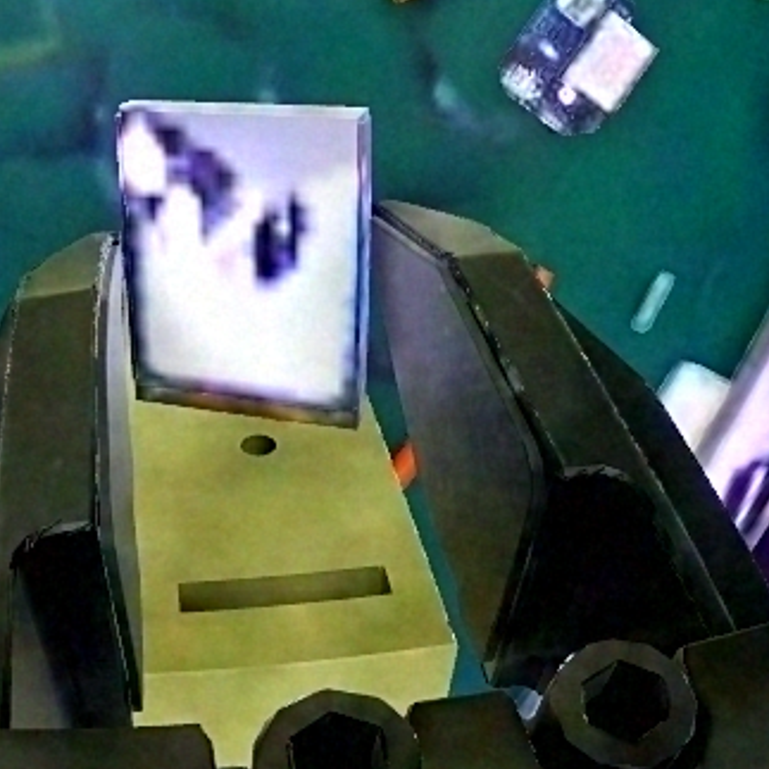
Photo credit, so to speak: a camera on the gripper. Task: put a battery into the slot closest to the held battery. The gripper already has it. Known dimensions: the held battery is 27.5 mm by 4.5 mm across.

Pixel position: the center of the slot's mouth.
[284, 590]
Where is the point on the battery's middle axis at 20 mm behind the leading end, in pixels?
[244, 249]
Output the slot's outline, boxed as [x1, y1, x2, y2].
[177, 564, 392, 613]
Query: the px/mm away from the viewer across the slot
5.1
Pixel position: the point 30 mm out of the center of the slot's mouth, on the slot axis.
[288, 414]
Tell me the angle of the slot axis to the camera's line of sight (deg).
45°
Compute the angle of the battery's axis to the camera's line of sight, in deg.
61°
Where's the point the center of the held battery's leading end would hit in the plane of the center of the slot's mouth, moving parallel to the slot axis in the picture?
[248, 593]
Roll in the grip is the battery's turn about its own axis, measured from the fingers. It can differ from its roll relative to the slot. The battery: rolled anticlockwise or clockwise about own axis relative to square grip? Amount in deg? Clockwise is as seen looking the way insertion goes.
Clockwise, 24°
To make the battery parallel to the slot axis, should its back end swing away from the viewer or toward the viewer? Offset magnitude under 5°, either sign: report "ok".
Toward
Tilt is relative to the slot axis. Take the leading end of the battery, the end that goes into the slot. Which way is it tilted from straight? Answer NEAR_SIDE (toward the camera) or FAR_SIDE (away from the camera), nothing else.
NEAR_SIDE
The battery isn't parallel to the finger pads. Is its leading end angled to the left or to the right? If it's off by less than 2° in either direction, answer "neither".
neither
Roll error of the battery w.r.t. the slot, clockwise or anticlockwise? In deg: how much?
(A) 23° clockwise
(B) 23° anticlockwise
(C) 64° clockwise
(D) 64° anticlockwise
A
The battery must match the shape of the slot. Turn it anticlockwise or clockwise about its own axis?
Anticlockwise
